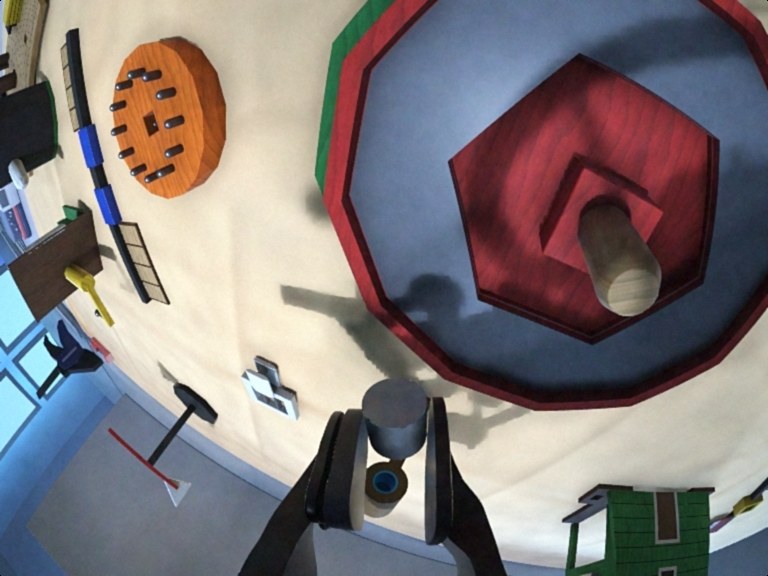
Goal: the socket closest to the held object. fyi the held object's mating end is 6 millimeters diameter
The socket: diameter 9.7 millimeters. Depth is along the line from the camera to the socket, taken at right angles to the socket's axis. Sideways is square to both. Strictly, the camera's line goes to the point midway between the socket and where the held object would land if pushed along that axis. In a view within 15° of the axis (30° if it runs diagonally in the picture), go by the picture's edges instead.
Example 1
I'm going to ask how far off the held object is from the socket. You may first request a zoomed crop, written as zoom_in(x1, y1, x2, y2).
zoom_in(340, 400, 440, 500)
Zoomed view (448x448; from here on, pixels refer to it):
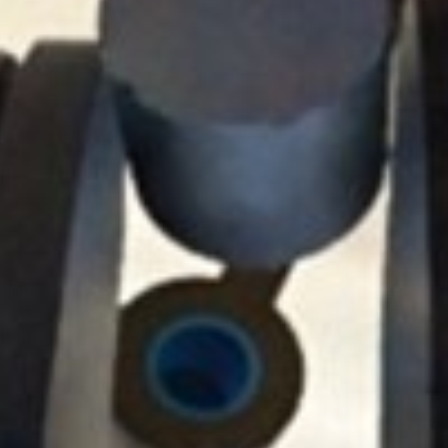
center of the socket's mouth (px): [203, 367]
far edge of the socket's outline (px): [222, 329]
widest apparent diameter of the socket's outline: 95 px
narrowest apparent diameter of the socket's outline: 85 px
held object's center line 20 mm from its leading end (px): [257, 140]
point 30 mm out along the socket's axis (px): [251, 270]
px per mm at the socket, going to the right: 9.7
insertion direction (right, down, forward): [-0.13, 0.76, 0.63]
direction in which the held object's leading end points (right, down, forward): [0.08, 0.83, 0.54]
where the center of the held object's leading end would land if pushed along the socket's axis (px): [220, 352]
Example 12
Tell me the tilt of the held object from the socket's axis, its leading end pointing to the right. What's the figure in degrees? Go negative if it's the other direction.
13.9
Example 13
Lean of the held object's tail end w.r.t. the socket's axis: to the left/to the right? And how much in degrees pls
13.9° left
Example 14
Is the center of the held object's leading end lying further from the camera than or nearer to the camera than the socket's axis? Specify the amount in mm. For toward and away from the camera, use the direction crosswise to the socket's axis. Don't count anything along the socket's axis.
2 mm further
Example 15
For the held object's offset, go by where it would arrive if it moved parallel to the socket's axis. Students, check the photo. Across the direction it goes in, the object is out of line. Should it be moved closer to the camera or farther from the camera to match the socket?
Closer
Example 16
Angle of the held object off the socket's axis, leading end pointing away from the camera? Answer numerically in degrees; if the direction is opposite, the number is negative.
-0.8
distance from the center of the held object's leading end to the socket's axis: 2 mm
